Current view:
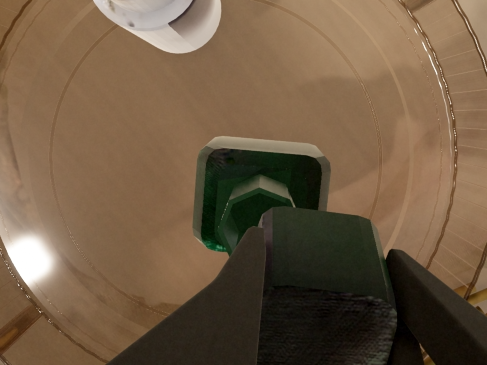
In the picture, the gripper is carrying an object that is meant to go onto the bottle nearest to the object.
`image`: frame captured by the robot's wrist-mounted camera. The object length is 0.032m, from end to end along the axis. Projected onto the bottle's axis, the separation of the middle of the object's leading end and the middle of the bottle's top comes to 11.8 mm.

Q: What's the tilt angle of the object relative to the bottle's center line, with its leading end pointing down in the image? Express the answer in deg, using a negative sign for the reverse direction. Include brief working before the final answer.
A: Leading end at (312, 260)
30 mm back along its center line: (318, 337)
If it were straight, that would be at (326, 304)
The difference has a component of 35.5 px down in the image
At about 4.7 px/mm, that's 35.5 / 4.7 = 7.6 mm
Its tail end leans asin(7.6 / 30) = 15° that way, so its leading end points up in the image
Answer: -15

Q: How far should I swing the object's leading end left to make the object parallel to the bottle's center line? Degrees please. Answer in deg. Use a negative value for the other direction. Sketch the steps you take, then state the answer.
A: Leading end at (312, 260)
30 mm back along its center line: (318, 337)
If it were straight, that would be at (326, 304)
The difference has a component of 6.8 px left
At about 4.97 px/mm, that's 6.8 / 4.97 = 1.4 mm
Its tail end leans asin(1.4 / 30) = 3° that way, so its leading end points right
Answer: +3

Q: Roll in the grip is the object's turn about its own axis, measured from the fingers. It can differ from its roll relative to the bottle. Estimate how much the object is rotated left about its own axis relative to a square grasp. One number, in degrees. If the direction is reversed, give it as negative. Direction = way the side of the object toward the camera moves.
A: +3

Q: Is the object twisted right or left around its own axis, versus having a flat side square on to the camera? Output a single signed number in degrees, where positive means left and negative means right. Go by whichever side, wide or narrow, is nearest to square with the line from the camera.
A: -13

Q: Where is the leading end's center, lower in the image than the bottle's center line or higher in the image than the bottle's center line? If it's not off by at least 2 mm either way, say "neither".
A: Lower

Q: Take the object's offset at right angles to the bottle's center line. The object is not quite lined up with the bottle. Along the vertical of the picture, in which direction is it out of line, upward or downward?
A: Downward

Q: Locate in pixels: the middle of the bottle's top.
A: (260, 229)

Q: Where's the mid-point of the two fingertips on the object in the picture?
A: (320, 258)

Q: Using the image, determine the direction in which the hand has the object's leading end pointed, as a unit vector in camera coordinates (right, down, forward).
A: [0.08, -0.39, 0.92]

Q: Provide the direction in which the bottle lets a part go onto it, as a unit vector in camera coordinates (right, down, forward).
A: [0.04, -0.14, 0.99]

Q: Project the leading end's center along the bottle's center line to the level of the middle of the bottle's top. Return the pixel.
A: (308, 248)
